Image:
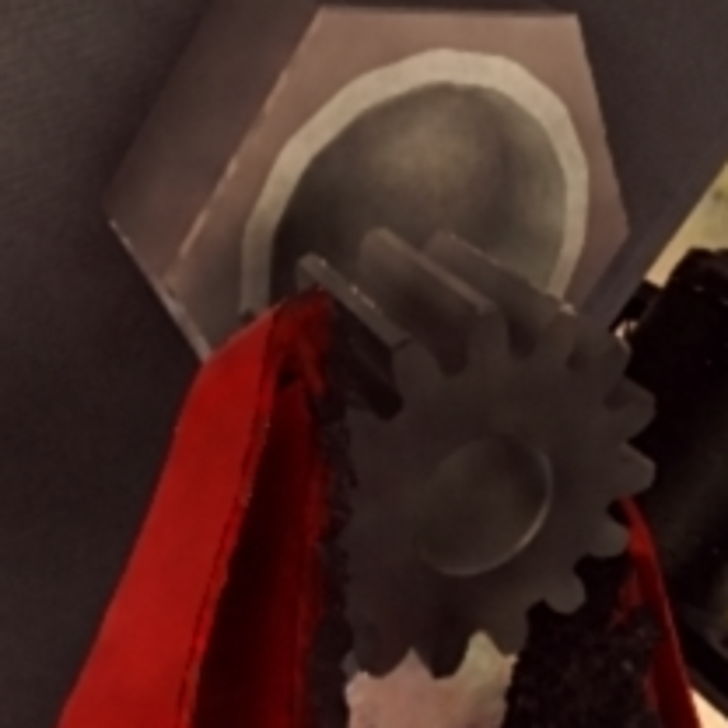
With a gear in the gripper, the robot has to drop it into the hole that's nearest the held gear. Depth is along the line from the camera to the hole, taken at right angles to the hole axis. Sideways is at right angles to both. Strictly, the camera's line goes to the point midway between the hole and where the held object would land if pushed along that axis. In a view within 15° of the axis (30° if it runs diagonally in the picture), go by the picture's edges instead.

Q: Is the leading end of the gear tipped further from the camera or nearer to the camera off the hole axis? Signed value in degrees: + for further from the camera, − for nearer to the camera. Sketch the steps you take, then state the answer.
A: If it were straight, the gear would be seen about 43° from end-on
It's seen about 36° from end-on
Its back end leans 43 - 36 = 7° nearer to the camera, so its leading end points further from the camera
Answer: +7
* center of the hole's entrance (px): (427, 255)
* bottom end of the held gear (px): (379, 397)
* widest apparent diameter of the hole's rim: 349 px
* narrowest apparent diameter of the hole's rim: 270 px
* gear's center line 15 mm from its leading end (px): (437, 457)
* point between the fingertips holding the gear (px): (432, 406)
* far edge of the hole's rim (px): (515, 339)
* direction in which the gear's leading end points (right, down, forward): [-0.41, -0.39, 0.83]
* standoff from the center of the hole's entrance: 9.9 mm
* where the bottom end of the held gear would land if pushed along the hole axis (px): (342, 360)
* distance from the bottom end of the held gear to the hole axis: 17.0 mm
